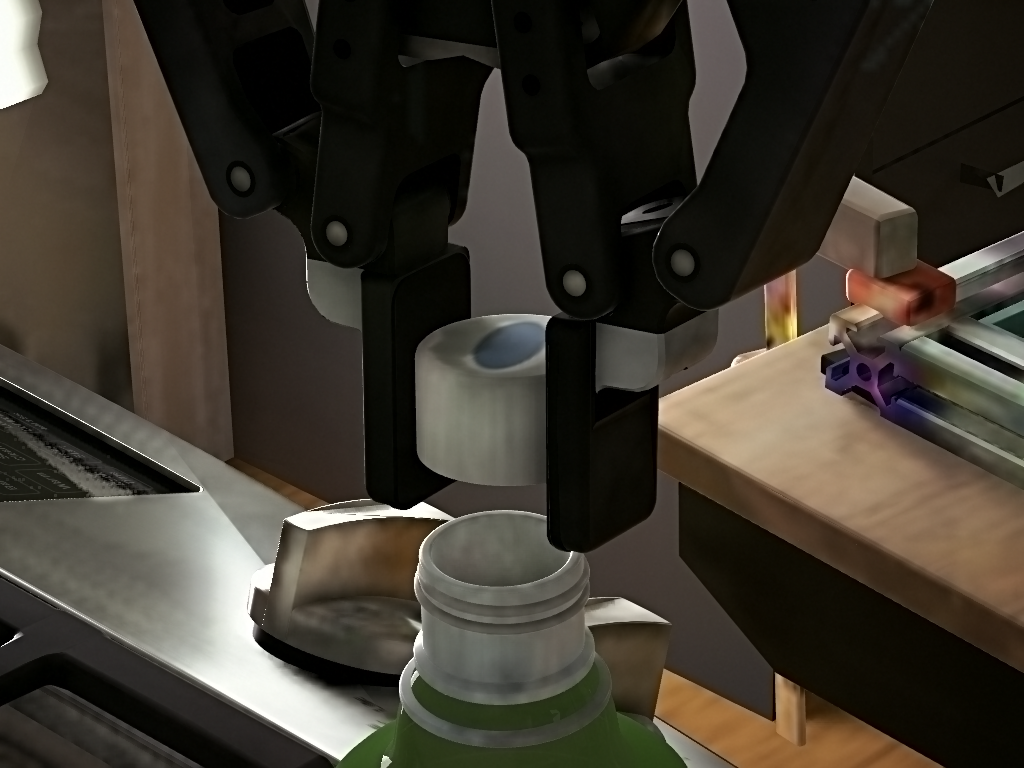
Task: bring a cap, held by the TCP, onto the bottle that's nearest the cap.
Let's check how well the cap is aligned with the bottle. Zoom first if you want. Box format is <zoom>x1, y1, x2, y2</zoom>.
<zoom>350, 250, 770, 670</zoom>
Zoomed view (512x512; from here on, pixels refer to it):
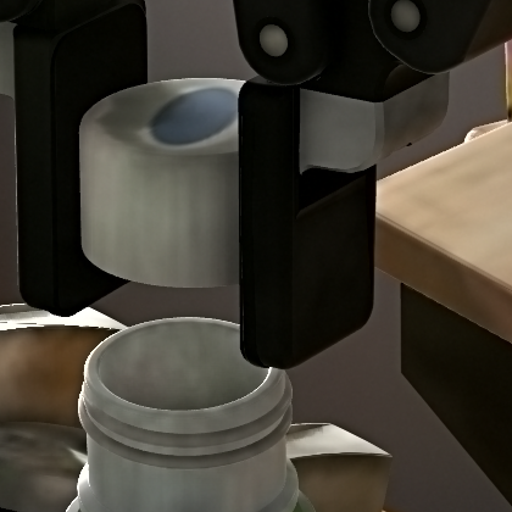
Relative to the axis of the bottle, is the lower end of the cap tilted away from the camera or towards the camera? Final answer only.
towards
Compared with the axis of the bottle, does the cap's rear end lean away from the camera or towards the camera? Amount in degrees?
away, 7°
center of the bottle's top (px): [184, 364]
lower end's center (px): [200, 241]
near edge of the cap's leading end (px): [201, 288]
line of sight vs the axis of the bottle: 59°
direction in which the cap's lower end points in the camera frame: [0.03, 0.93, 0.37]
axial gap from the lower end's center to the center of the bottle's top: 18 mm
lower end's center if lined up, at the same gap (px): [181, 242]
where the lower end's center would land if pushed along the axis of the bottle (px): [202, 363]
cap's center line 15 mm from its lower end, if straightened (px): [197, 136]
